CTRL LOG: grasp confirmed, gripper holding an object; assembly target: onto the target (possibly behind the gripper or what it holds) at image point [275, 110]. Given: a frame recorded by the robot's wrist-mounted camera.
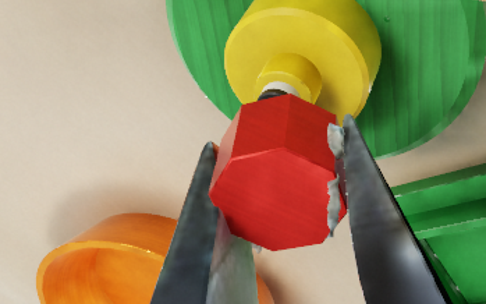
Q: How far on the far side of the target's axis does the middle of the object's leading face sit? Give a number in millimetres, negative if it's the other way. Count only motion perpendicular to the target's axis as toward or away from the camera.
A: -5.0
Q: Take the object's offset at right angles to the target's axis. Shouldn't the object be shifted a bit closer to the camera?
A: No
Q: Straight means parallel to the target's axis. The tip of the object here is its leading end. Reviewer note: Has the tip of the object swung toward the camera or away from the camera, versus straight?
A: The tip has swung 8° away from the camera.
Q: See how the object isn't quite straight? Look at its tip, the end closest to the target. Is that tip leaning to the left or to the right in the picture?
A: Left
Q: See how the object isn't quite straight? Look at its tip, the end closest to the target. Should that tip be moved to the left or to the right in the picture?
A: Right
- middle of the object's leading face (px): x=285, y=144
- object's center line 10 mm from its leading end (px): x=280, y=183
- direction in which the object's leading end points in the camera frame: [0.11, -0.61, 0.79]
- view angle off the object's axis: 38 deg
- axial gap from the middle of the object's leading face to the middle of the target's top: 12.1 mm
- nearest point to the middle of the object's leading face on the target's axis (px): x=253, y=151
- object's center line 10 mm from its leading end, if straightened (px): x=265, y=184
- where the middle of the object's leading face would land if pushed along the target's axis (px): x=305, y=103
